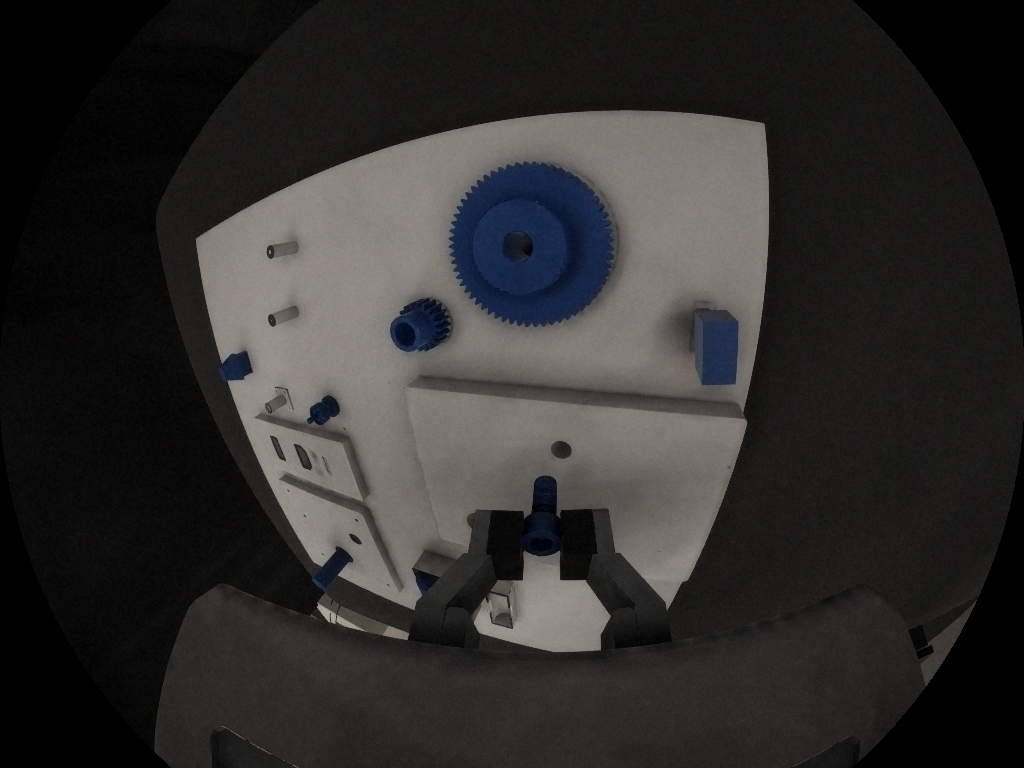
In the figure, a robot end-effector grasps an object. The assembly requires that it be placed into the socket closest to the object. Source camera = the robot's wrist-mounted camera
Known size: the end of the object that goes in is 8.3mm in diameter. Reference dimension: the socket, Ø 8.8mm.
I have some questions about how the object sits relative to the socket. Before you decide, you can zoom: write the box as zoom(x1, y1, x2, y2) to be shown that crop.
zoom(470, 400, 630, 560)
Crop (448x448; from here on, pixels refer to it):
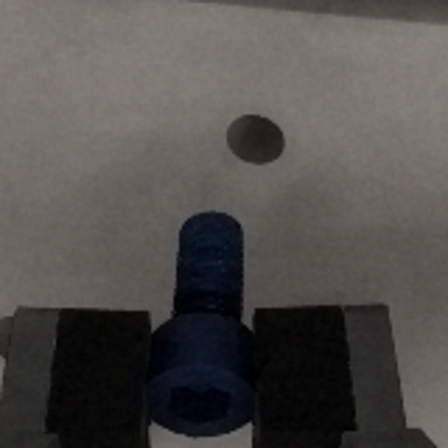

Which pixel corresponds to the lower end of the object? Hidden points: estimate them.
[211, 232]

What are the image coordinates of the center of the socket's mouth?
[255, 140]

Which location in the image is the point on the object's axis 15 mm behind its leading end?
[205, 314]

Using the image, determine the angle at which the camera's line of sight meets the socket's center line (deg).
37

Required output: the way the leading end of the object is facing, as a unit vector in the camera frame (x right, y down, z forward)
[0.12, -0.42, 0.90]

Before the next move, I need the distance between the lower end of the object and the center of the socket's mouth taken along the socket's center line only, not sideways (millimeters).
26

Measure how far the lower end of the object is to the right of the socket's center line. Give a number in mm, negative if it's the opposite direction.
-1

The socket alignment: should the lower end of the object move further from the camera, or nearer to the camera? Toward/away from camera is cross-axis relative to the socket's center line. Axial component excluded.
Further

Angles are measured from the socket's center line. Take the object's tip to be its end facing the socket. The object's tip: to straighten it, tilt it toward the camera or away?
Toward, by 3°.

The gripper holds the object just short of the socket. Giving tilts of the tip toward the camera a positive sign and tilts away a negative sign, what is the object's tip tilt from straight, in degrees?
-3°
